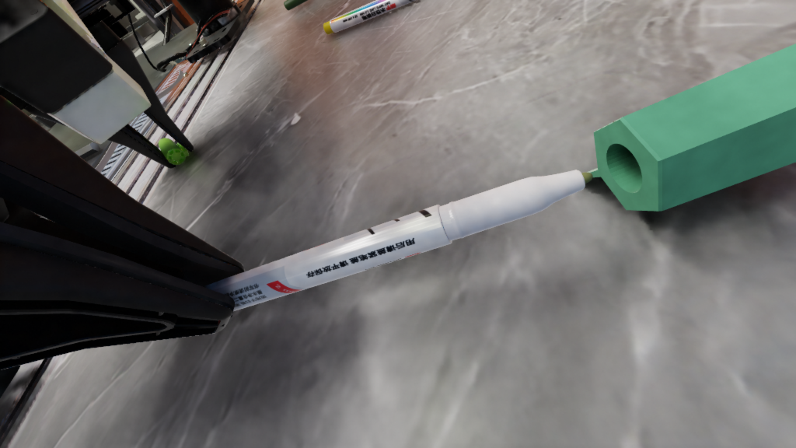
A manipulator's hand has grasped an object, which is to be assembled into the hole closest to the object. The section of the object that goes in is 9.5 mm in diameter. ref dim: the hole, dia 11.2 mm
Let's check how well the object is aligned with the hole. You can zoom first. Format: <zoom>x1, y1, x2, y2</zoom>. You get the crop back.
<zoom>420, 80, 680, 340</zoom>
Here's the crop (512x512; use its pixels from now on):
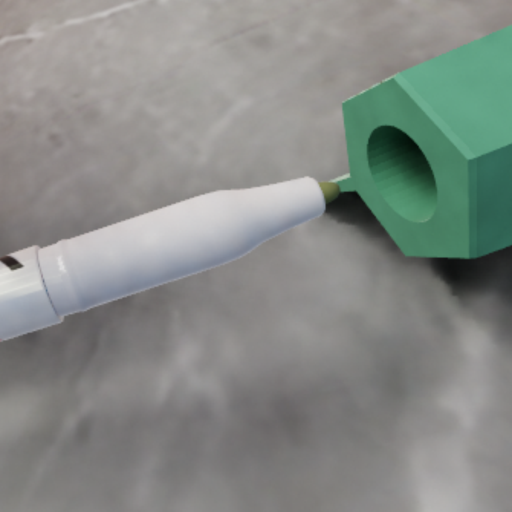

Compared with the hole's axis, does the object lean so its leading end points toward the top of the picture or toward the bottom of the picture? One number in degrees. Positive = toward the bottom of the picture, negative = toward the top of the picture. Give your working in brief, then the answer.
Leading end at (339, 187)
30 mm back along its center line: (68, 277)
If it were straight, that would be at (73, 294)
The difference has a component of 18.3 px toward the top of the picture
At about 8.57 px/mm, that's 18.3 / 8.57 = 2.1 mm
Its tail end leans asin(2.1 / 30) = 4° that way, so its leading end points toward the bottom of the picture
Answer: 4

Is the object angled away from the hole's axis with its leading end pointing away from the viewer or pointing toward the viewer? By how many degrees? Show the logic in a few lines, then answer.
If it were straight, the object would be seen about 68° from end-on
It's seen about 74° from end-on
Its tail end leans 74 - 68 = 6° away from the viewer, so its leading end points toward the viewer
Answer: 6° toward

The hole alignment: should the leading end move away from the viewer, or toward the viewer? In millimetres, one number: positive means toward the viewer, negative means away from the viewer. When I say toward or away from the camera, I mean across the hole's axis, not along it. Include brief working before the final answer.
Leading end at (339, 187), hole at (399, 174)
Gap along the axis ≈ 6.9 mm
Pushed straight in, it lands at (407, 160)
Its miss has a component of 13.0 px toward the viewer
Scale that way ≈ 5.28 px/mm
Offset = 13.0 / 5.28 = 2.5 mm
Answer: -2.5

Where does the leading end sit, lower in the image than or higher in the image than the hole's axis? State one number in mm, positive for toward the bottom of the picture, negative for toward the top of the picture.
-1.1

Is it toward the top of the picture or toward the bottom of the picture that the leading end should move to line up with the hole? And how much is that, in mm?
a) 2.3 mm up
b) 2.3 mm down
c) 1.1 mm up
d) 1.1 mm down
d
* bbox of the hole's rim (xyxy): [367, 125, 437, 222]
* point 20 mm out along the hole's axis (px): (217, 246)
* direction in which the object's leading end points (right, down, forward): [0.91, -0.31, -0.29]
